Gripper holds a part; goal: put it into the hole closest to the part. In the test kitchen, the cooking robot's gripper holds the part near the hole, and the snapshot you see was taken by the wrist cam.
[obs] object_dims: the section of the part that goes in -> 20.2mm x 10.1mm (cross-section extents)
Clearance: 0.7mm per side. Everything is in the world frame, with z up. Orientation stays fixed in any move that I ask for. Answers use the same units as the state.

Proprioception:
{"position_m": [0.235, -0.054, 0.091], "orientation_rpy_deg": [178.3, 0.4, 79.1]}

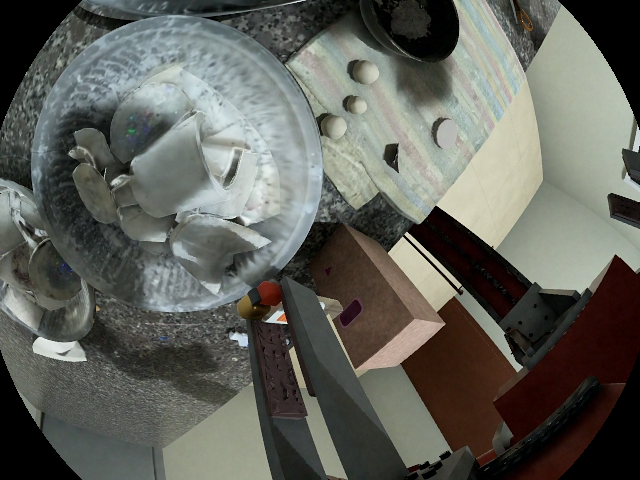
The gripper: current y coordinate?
-0.054 m

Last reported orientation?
[178.3, 0.4, 79.1]
